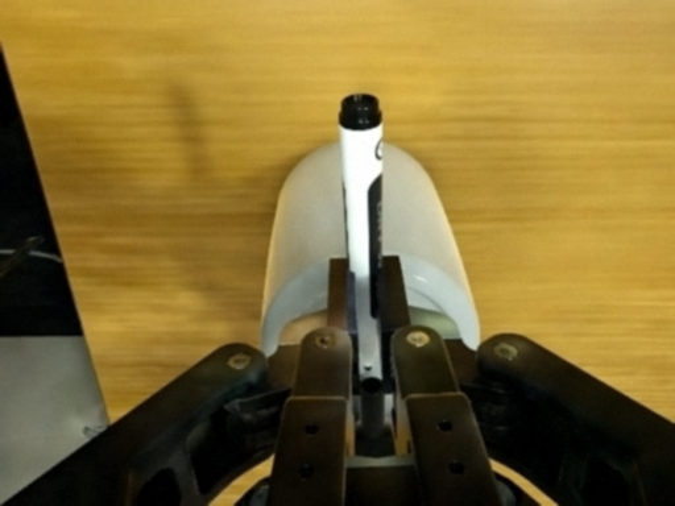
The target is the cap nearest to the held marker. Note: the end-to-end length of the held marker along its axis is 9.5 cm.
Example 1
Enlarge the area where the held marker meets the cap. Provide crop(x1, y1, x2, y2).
crop(270, 280, 450, 460)
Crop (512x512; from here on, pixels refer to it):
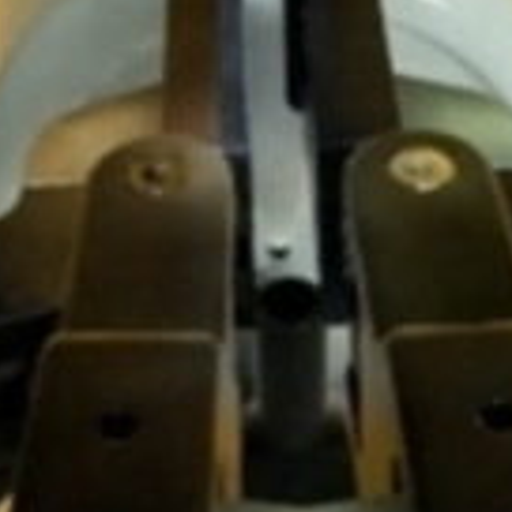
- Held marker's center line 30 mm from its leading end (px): (273, 75)
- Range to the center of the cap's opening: 20.5 cm
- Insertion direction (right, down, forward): [0.06, 0.88, 0.48]
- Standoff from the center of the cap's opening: 13.9 mm
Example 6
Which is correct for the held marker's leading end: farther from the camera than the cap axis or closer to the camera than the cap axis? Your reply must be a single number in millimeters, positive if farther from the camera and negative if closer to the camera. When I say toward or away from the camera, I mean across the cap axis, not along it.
-8.1
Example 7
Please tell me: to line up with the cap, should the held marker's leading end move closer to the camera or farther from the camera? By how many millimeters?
Farther, 8.1 mm
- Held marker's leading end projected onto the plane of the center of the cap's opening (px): (282, 346)
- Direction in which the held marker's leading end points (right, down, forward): [0.05, 0.80, 0.60]
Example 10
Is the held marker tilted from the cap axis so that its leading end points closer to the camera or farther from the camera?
Farther
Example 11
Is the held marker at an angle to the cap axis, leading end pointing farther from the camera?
Yes
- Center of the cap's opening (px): (288, 301)
